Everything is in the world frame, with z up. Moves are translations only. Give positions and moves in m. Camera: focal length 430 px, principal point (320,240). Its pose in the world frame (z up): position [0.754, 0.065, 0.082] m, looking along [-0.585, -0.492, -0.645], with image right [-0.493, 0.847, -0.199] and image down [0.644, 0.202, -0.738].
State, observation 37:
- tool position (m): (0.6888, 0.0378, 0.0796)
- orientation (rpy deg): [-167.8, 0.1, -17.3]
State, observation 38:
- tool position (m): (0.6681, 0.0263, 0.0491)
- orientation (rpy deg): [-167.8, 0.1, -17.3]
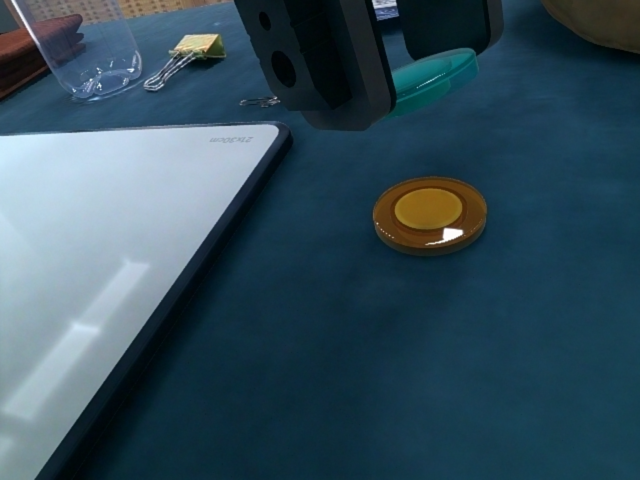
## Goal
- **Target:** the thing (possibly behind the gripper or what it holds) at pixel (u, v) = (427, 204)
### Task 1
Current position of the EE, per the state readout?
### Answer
(0.6681, 0.0263, 0.0491)
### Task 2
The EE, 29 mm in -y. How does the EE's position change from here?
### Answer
(0.0000, -0.0290, 0.0000)
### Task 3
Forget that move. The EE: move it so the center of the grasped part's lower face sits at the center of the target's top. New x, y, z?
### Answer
(0.6638, 0.0275, 0.0171)
